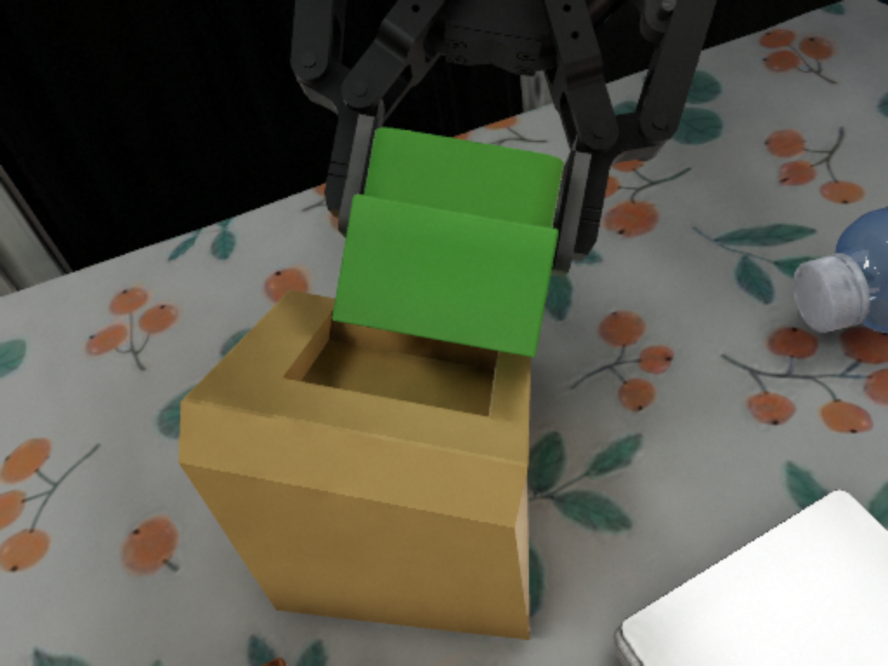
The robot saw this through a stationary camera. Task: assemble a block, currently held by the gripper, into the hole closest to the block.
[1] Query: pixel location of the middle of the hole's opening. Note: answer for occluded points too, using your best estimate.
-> x=402, y=357
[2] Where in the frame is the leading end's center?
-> x=439, y=335
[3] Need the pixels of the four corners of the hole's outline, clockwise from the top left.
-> x=332, y=310, x=500, y=341, x=490, y=417, x=281, y=378
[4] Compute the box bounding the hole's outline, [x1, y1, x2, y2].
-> [281, 310, 500, 417]
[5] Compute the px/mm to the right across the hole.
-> 2.9
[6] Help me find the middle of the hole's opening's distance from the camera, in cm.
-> 28.4 cm
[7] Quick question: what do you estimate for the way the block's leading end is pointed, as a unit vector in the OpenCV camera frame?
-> [-0.18, 0.98, 0.04]
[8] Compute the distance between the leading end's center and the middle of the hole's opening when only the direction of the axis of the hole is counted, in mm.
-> 13
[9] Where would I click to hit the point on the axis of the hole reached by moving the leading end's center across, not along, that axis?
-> x=407, y=324
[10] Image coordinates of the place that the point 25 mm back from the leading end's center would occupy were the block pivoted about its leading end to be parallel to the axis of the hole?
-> x=451, y=264
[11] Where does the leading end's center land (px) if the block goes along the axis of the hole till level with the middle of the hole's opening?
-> x=434, y=369
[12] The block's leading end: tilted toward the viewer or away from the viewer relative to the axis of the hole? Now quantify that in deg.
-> 18 deg toward
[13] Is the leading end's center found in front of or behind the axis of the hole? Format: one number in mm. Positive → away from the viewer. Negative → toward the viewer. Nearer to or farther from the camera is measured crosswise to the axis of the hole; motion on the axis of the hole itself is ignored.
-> -6
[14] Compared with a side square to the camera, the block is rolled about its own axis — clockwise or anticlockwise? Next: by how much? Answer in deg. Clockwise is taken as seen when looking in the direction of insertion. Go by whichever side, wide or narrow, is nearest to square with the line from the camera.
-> 4 deg clockwise
